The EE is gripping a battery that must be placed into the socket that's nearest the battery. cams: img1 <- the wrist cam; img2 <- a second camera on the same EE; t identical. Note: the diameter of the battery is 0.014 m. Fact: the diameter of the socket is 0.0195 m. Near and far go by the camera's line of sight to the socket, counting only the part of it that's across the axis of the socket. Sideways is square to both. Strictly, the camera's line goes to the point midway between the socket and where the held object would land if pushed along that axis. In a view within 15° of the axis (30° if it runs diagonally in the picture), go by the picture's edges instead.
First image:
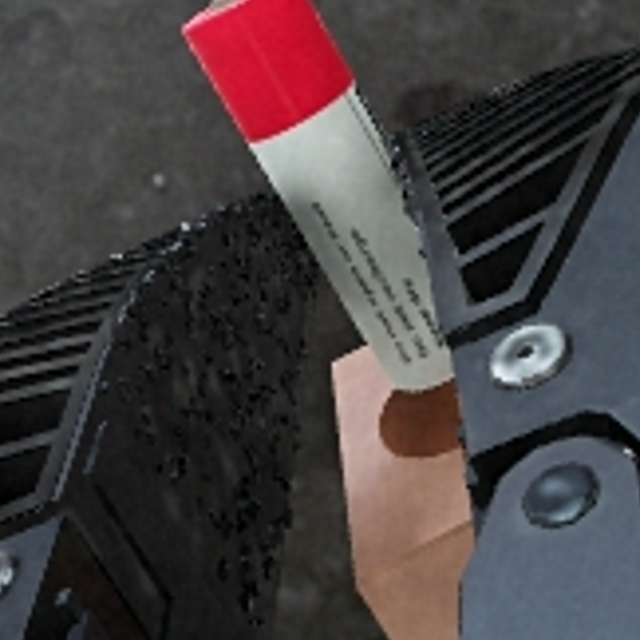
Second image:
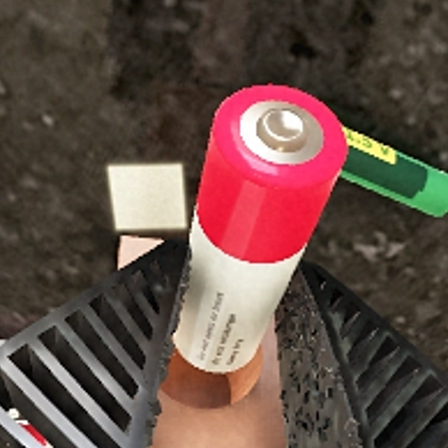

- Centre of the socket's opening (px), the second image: (204, 352)
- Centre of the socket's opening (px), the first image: (451, 395)
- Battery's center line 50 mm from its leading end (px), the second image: (284, 125)

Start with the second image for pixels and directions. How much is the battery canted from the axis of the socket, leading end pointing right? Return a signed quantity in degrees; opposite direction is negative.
3

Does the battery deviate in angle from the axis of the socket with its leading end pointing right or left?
Right

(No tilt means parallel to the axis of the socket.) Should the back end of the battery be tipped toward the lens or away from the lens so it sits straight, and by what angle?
Toward the lens, 5°
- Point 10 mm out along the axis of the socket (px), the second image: (213, 333)
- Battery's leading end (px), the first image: (442, 353)
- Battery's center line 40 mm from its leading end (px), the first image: (276, 67)
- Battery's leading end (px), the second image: (216, 333)
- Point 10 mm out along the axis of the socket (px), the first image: (413, 330)
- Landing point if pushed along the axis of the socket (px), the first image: (458, 381)
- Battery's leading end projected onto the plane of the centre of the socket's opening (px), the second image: (212, 341)

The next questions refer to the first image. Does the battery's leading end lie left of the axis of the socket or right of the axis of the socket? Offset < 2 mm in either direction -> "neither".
neither

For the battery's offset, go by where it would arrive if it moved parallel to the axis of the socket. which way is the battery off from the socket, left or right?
right
